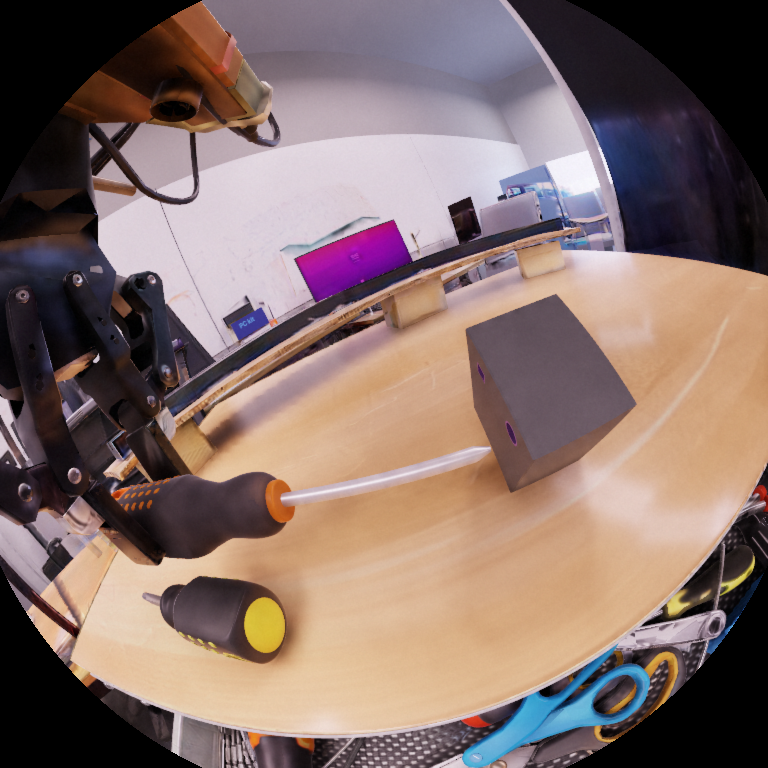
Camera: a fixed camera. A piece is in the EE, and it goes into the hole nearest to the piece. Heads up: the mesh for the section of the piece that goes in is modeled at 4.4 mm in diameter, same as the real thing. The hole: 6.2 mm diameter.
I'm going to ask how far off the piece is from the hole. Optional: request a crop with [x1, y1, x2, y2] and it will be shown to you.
[390, 350, 570, 530]
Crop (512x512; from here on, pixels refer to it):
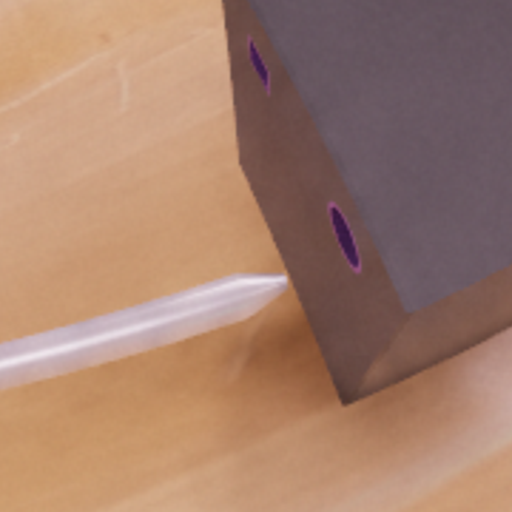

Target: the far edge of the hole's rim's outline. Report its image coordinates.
[338, 240]

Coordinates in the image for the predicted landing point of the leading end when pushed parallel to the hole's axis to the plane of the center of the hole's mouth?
[349, 253]

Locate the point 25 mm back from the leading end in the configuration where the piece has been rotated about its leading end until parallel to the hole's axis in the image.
[38, 374]

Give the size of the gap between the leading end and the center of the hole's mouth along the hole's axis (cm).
0.67 cm

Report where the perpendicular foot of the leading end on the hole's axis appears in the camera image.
[280, 264]

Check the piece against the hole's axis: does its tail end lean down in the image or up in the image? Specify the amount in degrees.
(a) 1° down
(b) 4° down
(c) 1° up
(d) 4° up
d

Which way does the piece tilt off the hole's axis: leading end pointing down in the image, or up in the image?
down

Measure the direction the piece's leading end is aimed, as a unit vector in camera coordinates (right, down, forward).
[0.95, -0.30, -0.11]

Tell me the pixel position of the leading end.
[285, 281]

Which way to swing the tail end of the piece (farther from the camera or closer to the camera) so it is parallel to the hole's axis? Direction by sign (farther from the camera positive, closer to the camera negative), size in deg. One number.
2

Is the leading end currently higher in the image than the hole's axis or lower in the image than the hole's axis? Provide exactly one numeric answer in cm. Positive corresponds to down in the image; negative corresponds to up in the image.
0.16

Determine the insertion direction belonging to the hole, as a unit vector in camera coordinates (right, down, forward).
[0.92, -0.37, -0.13]

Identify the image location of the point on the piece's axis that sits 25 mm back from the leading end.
[31, 358]

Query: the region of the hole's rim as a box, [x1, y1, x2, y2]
[330, 206, 358, 267]

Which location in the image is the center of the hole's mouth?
[344, 237]

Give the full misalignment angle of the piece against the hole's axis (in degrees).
5°
